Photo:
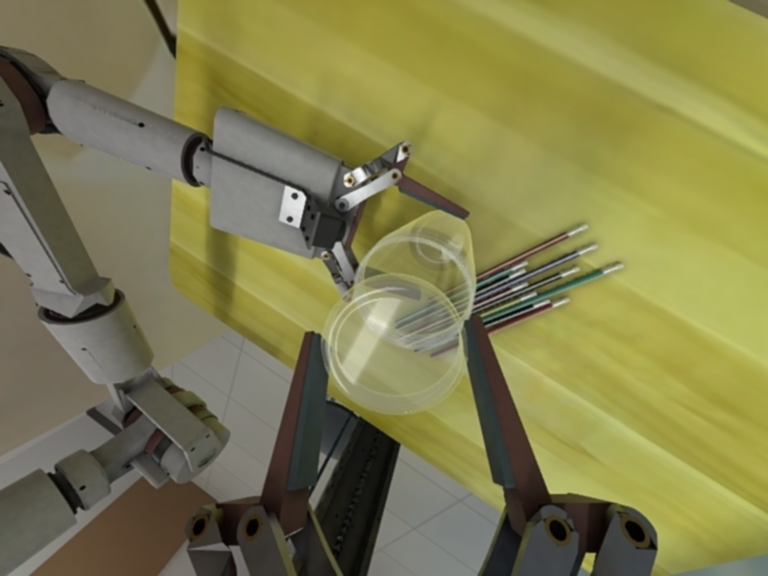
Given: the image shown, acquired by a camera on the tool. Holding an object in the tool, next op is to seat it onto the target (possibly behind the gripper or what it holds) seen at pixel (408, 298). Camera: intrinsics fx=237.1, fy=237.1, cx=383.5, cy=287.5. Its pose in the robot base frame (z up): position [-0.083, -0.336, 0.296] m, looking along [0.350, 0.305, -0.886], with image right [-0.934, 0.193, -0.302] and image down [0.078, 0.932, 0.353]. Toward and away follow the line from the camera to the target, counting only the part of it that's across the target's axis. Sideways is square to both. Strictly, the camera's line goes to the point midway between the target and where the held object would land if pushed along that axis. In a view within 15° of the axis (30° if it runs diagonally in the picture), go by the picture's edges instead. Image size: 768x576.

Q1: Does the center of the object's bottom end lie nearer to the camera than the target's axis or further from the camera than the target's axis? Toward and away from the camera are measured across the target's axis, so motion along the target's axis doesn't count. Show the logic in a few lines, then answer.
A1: Leading end at (394, 339), target at (408, 298)
Gap along the axis ≈ 11.7 mm
Pushed straight on, it lands at (399, 328)
Its miss has a component of 30.6 px further from the camera
Scale that way ≈ 1.54 px/mm
Offset = 30.6 / 1.54 = 19.9 mm
Final answer: further

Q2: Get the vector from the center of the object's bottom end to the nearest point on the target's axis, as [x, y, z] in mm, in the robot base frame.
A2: [-8.4, -18.2, 0.0]

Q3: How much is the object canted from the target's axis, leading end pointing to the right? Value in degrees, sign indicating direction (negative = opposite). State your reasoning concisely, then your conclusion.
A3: Leading end at (394, 339)
10 mm back along its center line: (392, 348)
If it were straight, that would be at (388, 350)
The difference has a component of 2.7 px to the right
At about 2.03 px/mm, that's 2.7 / 2.03 = 1.3 mm
Its rear end leans asin(1.3 / 10) = 7° that way, so its leading end points to the left
Final answer: -7

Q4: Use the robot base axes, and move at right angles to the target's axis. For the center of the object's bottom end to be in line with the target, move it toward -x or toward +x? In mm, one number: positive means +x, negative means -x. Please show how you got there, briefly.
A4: Move to the right ≈ -3.1 mm, along [-0.83, 0.55, 0.00]
Move further from the camera ≈ -19.9 mm, along [0.55, 0.83, 0.00]
x: -3.1 × -0.83 + -19.9 × 0.55 = -8.4 mm
Final answer: -8.4

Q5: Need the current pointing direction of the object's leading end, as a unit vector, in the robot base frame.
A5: [0.22, 0.10, -0.97]

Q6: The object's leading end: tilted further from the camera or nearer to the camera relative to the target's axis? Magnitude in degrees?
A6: further, 12 deg

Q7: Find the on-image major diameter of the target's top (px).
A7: 124 px

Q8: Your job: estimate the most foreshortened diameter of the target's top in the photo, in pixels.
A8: 110 px

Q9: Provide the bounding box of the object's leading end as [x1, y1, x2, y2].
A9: [328, 273, 462, 397]

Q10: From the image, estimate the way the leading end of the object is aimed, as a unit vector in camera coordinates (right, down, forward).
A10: [0.10, -0.23, 0.97]

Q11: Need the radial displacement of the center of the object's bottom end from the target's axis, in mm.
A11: 20.1 mm
